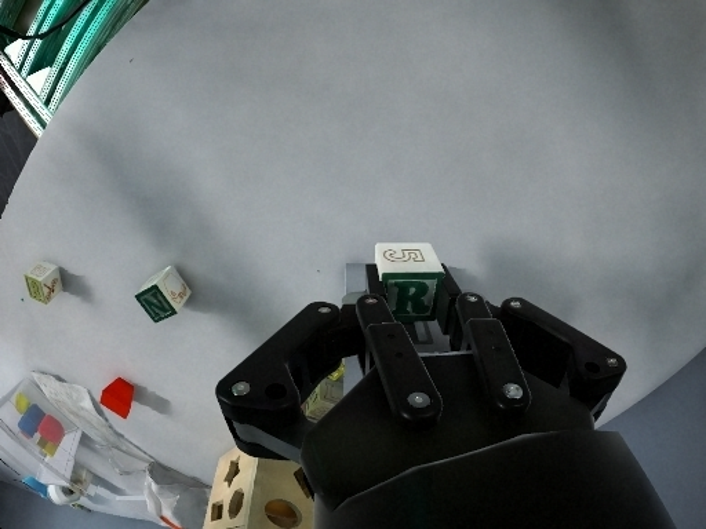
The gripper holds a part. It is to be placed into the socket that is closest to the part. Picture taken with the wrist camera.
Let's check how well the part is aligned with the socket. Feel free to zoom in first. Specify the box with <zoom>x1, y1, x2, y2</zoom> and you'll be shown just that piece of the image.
<zoom>300, 230, 460, 390</zoom>
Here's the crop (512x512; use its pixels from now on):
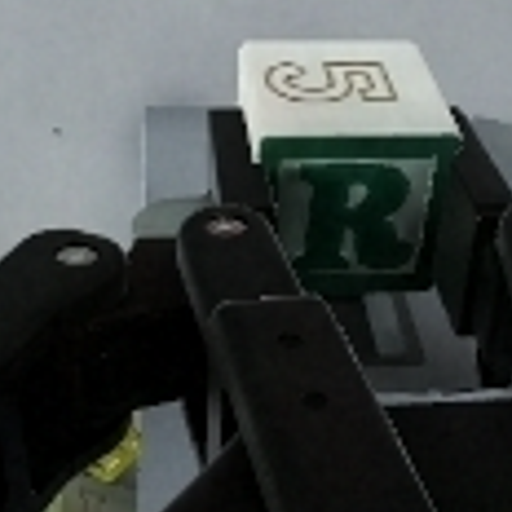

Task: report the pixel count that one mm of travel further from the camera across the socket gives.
3.5

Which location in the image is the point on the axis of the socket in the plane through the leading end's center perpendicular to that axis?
[311, 243]

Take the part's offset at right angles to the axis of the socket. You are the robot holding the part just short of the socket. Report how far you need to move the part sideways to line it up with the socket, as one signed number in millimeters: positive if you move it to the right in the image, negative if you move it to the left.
-2.8 mm

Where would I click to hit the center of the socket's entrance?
[304, 297]

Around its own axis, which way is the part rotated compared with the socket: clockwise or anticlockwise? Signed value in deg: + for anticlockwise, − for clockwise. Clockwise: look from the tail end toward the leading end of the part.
0.1

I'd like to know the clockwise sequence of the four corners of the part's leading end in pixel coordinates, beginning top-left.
[232, 190], [397, 188], [434, 293], [246, 299]

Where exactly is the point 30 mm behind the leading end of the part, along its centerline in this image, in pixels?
[344, 84]

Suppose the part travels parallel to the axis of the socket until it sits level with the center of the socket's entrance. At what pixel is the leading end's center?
[320, 293]

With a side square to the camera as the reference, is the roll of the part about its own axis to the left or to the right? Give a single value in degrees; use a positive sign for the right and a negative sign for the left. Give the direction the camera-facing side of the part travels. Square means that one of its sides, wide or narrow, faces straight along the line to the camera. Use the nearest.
12.3

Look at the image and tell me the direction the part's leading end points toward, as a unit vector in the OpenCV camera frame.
[0.00, 0.87, 0.50]

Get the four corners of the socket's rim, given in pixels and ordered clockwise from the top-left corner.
[210, 244], [374, 245], [407, 354], [220, 356]

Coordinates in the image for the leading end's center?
[328, 239]

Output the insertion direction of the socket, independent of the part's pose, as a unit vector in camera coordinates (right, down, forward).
[-0.03, 0.88, 0.48]

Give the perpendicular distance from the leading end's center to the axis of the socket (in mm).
3.3 mm
